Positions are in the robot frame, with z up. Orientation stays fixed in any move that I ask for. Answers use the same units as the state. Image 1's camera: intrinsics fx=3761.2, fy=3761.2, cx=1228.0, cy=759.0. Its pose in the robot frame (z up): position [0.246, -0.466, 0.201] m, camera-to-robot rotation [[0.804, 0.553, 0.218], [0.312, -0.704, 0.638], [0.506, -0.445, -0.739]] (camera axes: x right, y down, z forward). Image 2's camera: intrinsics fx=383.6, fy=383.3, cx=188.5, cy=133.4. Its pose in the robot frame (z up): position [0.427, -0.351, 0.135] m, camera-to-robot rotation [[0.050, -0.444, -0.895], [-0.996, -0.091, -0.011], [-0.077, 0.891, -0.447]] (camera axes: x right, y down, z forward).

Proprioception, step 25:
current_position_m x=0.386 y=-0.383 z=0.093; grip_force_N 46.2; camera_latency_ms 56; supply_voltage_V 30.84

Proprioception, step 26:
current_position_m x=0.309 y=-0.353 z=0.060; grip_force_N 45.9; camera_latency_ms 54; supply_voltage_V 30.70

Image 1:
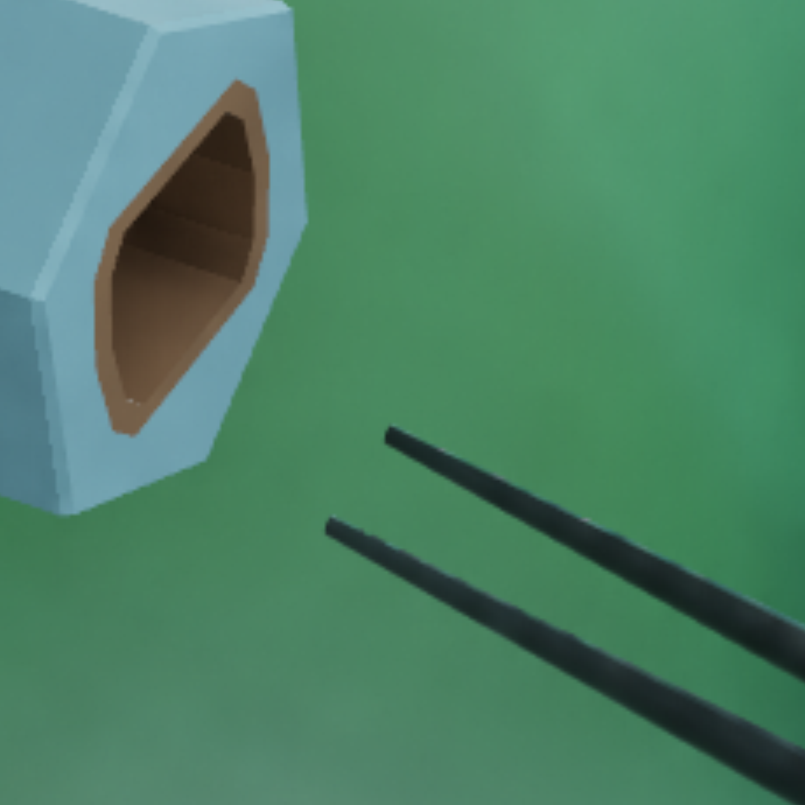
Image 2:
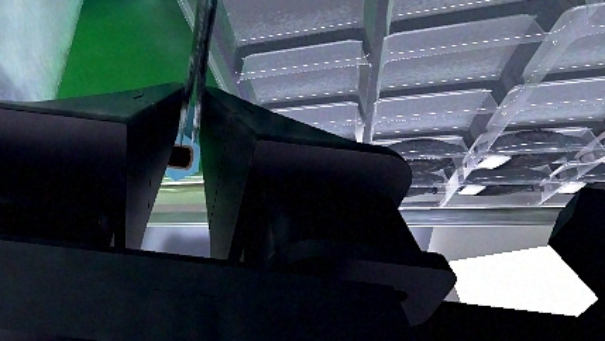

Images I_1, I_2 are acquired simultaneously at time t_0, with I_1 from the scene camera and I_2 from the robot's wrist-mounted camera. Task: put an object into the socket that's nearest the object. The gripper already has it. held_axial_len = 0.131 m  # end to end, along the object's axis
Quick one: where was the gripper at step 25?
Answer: x=0.386 y=-0.383 z=0.093
